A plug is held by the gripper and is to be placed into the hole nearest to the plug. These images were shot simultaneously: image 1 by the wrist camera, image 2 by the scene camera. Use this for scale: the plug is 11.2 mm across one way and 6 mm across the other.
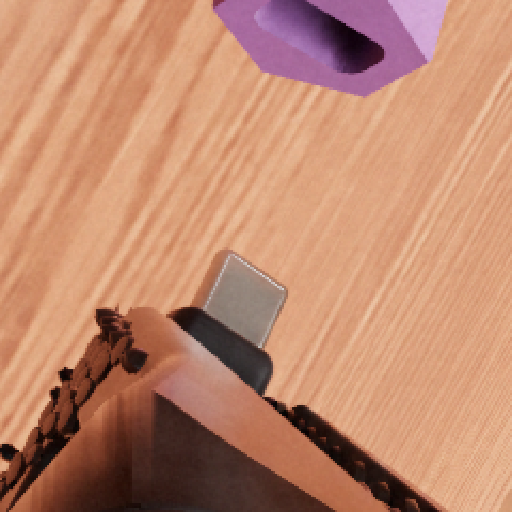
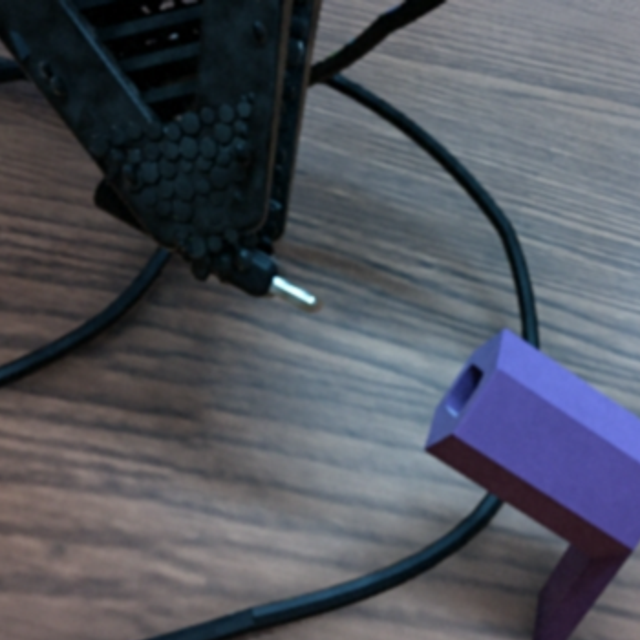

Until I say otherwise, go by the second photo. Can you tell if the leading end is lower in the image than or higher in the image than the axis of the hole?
lower
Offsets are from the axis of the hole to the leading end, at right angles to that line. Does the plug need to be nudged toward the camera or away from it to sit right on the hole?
Away from it
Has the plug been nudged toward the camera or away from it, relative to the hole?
Toward it
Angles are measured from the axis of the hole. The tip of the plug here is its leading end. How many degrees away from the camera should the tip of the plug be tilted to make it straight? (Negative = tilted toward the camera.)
7°
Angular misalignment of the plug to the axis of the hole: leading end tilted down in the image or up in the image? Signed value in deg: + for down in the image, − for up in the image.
-4
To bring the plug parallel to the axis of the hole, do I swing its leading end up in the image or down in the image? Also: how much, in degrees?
down, 4°
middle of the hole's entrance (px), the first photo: (319, 35)
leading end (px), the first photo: (255, 267)
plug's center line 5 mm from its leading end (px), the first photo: (234, 312)
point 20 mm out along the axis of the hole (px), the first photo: (267, 208)
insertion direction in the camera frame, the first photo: [0.29, -0.85, 0.43]
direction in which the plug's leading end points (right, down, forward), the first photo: [0.42, -0.81, 0.40]
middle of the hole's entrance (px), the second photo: (463, 389)
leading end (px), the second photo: (319, 308)
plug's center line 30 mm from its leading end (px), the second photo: (139, 208)
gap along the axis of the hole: 25.3 mm
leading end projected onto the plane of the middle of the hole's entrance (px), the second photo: (459, 400)
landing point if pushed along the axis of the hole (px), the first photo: (321, 48)
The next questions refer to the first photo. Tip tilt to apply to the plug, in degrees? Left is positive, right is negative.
+8°
